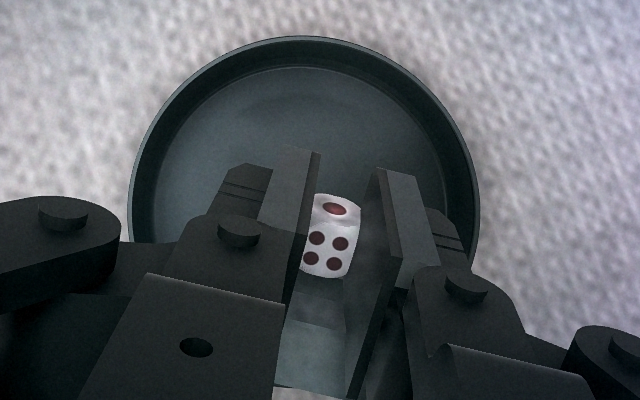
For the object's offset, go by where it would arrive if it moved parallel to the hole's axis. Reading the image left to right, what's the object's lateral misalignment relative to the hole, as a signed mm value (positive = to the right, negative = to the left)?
-1 mm

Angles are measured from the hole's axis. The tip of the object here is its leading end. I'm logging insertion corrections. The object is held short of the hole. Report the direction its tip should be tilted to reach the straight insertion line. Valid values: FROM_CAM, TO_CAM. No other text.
TO_CAM

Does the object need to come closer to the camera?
Yes.
